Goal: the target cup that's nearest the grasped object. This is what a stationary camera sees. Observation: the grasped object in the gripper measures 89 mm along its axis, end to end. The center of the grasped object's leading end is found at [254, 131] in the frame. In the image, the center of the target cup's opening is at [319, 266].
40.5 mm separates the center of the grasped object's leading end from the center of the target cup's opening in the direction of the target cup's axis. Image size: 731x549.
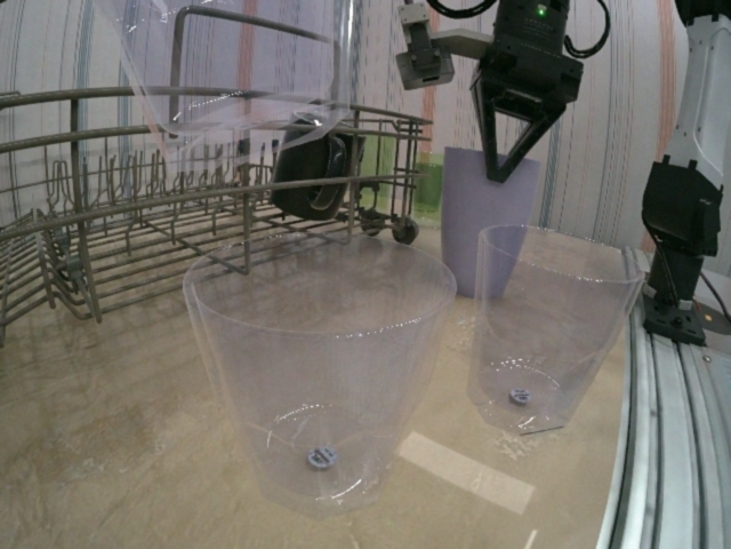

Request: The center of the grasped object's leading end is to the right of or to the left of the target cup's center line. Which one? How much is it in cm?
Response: Left, 2.09 cm
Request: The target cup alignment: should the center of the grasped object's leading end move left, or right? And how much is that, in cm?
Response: Right, 2.09 cm
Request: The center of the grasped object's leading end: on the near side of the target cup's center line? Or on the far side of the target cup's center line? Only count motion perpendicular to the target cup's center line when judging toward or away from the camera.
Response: Far side
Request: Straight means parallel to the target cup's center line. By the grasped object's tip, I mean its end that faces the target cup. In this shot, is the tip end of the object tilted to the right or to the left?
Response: It's tilted to the right.
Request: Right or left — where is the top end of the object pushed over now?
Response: It is pushed over to the left.
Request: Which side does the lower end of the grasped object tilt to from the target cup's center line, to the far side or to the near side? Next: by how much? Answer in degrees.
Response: Far side, 16°
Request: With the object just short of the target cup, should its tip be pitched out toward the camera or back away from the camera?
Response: Out toward the camera
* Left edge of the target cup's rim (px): [193, 270]
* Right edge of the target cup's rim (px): [438, 263]
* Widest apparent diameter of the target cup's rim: 258 px
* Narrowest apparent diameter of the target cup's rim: 97 px
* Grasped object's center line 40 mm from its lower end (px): [228, 17]
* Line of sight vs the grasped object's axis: 76°
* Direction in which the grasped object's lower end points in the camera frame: [0.11, 0.76, 0.63]
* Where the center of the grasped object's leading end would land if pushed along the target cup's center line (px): [256, 247]
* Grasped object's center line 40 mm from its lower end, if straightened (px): [260, 19]
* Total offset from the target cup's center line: 3.00 cm
